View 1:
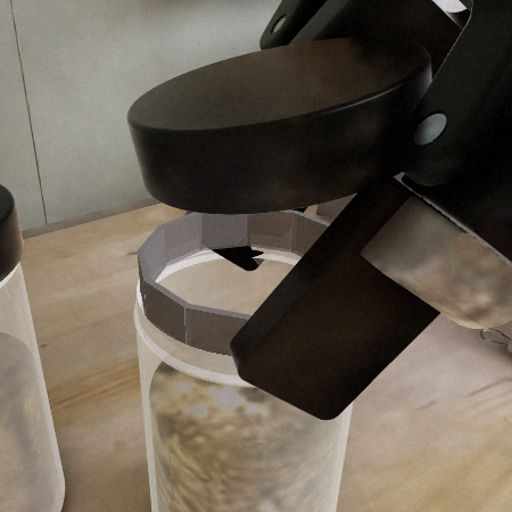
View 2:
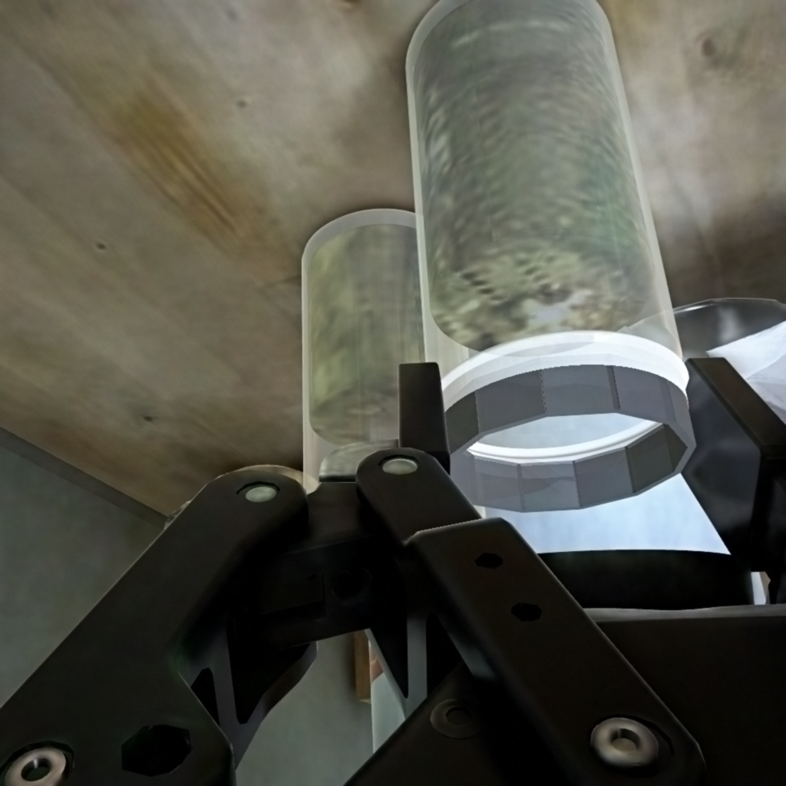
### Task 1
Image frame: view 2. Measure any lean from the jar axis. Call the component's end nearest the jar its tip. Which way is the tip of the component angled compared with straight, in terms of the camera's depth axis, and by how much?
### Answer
Toward the camera, 11°
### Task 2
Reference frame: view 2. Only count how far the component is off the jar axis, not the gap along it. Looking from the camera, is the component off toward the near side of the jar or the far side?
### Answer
Near side
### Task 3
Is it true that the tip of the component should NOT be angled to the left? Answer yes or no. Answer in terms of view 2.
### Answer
no
